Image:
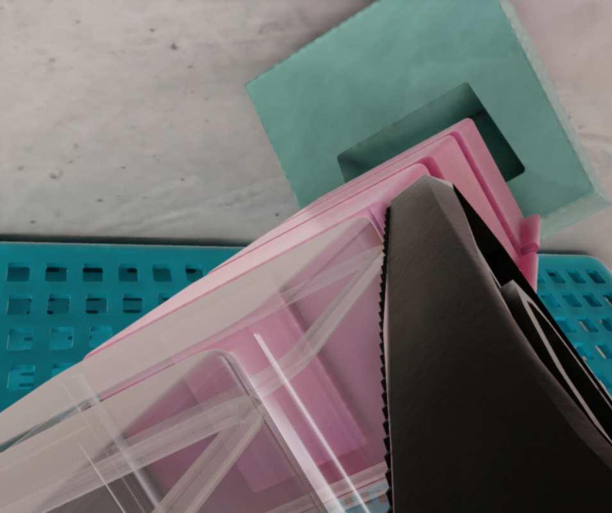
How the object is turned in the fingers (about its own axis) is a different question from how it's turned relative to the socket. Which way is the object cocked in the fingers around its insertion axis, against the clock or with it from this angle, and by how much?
With the clock, 6.1°
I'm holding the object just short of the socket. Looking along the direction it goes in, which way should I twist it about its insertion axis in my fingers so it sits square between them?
Counterclockwise
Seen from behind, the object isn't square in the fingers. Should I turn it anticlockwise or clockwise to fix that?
anticlockwise
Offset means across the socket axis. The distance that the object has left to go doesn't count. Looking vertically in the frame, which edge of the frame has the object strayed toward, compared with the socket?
The bottom edge
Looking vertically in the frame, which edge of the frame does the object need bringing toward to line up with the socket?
The top edge
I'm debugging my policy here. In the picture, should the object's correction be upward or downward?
Upward
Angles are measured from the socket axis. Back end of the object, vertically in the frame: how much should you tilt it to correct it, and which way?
11.6°, up
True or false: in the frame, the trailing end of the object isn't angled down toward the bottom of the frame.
False
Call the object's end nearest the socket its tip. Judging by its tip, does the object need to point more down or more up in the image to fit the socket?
down
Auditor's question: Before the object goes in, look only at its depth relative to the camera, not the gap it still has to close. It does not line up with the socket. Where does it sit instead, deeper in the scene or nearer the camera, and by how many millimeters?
Nearer the camera, 10.4 mm
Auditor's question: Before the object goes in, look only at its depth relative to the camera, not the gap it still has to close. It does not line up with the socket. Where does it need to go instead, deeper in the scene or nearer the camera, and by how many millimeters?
Deeper in the scene, 10.4 mm
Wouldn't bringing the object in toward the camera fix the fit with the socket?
No
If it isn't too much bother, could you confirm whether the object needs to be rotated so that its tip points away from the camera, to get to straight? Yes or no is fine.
No
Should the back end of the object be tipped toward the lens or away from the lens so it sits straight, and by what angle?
Away from the lens, 12.2°
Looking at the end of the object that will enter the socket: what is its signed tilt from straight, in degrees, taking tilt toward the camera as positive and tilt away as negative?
-12.2°
